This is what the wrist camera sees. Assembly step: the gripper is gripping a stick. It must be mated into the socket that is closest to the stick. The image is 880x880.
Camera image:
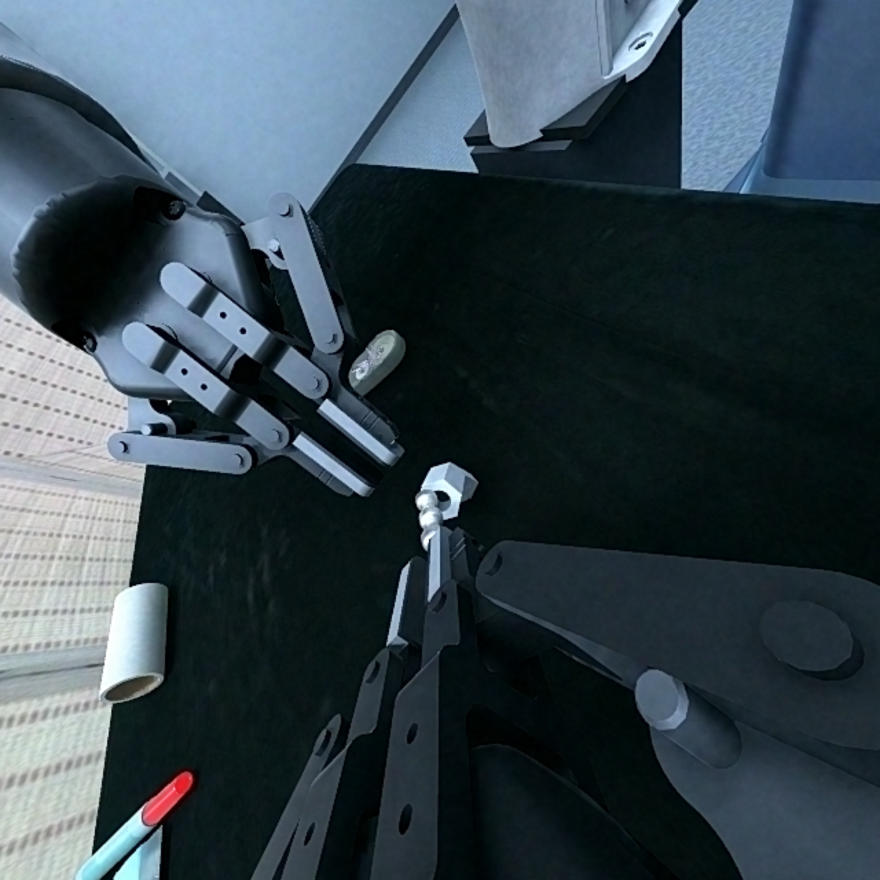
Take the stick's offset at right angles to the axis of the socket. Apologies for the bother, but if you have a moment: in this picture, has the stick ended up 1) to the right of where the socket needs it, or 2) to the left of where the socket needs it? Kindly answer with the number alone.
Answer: 2
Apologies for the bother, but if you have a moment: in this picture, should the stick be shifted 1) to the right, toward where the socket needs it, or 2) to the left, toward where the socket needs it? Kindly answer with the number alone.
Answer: 1
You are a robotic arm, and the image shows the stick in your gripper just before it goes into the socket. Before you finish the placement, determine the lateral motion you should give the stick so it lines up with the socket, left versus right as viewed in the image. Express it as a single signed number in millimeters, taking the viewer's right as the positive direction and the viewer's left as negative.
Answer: +6.9 mm
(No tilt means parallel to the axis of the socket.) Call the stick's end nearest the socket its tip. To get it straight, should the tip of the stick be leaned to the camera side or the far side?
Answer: Lean it 3.0° to the far side.
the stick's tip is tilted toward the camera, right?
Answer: yes
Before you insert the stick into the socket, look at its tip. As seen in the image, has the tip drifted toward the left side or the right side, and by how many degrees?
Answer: The left side, 18.8 degrees
